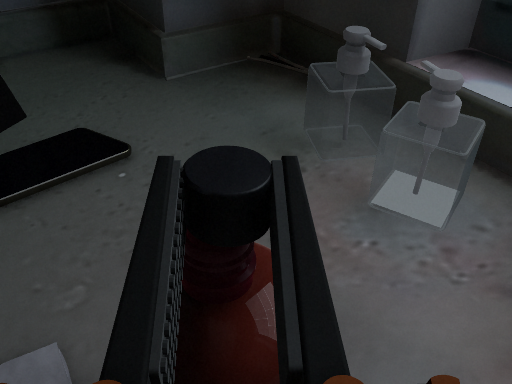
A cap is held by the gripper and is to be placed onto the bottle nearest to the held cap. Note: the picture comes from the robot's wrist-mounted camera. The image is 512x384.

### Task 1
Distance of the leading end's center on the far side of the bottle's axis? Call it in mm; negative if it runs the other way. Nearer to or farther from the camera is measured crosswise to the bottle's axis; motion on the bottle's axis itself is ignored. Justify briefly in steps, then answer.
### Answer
Leading end at (228, 218), bottle at (215, 229)
Gap along the axis ≈ 5.7 mm
Pushed straight on, it lands at (228, 233)
Its miss has a component of 4.3 px toward the camera
Scale that way ≈ 2.11 px/mm
Offset = 4.3 / 2.11 = 2.0 mm
Answer: -2.0

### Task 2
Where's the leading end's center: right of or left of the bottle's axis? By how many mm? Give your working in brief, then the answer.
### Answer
Leading end at (228, 218), bottle at (215, 229)
Gap along the axis ≈ 5.7 mm
Pushed straight on, it lands at (228, 233)
Its miss has a component of 13.0 px right
Scale that way ≈ 3.22 px/mm
Offset = 13.0 / 3.22 = 4.0 mm
Answer: right, 4.0 mm

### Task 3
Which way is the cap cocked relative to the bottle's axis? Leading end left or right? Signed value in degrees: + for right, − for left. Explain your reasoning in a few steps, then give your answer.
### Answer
Leading end at (228, 218)
10 mm back along its center line: (228, 192)
If it were straight, that would be at (227, 192)
The difference has a component of 0.5 px right
At about 3.44 px/mm, that's 0.5 / 3.44 = 0.1 mm
Its upper end leans asin(0.1 / 10) = 1° that way, so its leading end points left
Answer: -1

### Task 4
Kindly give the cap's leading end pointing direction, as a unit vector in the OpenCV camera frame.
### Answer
[-0.03, 0.81, 0.59]
